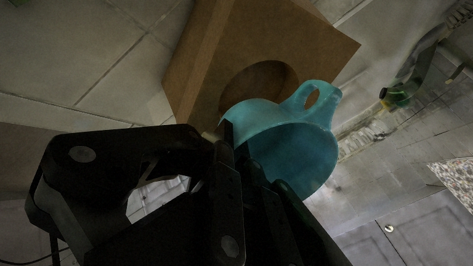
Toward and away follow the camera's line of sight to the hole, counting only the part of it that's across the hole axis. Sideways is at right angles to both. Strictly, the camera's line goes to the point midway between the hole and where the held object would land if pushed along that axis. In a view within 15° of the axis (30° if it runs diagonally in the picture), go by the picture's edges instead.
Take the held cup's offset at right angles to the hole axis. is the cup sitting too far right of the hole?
no

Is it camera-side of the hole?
No.

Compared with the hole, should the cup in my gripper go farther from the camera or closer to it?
It should go closer to the camera.

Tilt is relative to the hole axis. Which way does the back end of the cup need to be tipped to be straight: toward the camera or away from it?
The back end needs to be tipped away from the camera.

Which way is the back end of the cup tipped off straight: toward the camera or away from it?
The back end is tipped toward the camera.
